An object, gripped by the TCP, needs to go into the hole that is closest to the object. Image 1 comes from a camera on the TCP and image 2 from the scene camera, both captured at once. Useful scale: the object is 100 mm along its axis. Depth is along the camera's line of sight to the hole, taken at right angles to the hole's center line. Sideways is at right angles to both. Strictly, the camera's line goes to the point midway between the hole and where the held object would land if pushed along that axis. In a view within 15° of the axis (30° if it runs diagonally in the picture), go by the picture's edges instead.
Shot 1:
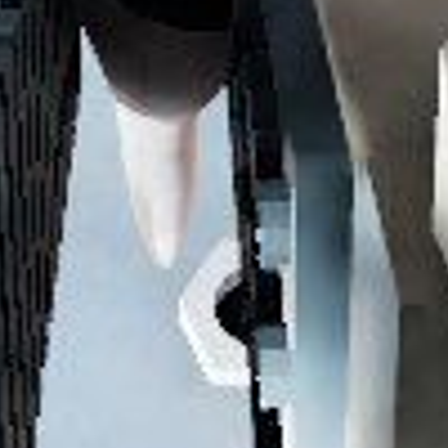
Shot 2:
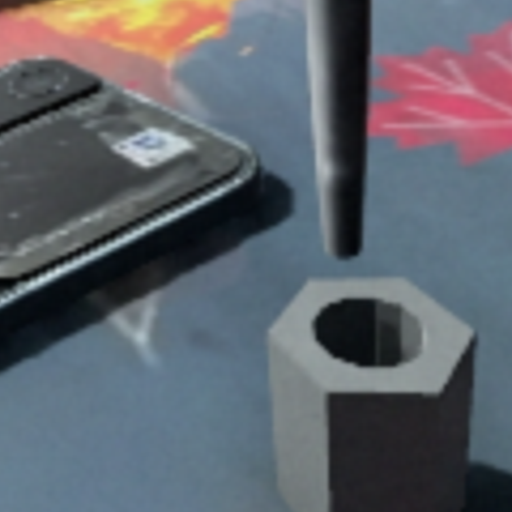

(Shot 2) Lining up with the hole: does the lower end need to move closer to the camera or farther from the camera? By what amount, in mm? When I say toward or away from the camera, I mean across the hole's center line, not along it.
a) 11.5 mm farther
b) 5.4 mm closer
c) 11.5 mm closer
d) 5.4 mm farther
c
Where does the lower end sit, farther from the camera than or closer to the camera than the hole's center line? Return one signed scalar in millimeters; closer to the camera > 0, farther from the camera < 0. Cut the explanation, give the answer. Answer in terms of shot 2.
-11.5
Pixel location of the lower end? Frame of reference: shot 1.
(166, 251)
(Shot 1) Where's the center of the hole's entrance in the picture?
(255, 305)
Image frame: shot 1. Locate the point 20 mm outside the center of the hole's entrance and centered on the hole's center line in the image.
(263, 279)
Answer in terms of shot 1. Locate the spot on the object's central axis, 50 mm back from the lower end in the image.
(160, 157)
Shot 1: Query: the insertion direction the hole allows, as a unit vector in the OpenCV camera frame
[0.00, 0.38, 0.93]
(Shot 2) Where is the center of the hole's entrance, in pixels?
(368, 331)
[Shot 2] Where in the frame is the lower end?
(342, 248)
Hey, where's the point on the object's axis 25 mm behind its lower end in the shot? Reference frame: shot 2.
(337, 16)
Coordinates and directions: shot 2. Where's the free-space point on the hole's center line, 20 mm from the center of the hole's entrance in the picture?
(367, 134)
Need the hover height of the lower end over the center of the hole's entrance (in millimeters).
0.5 mm
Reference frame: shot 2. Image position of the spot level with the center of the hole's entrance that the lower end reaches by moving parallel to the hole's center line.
(342, 252)
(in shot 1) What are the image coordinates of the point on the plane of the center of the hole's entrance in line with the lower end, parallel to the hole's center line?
(166, 252)
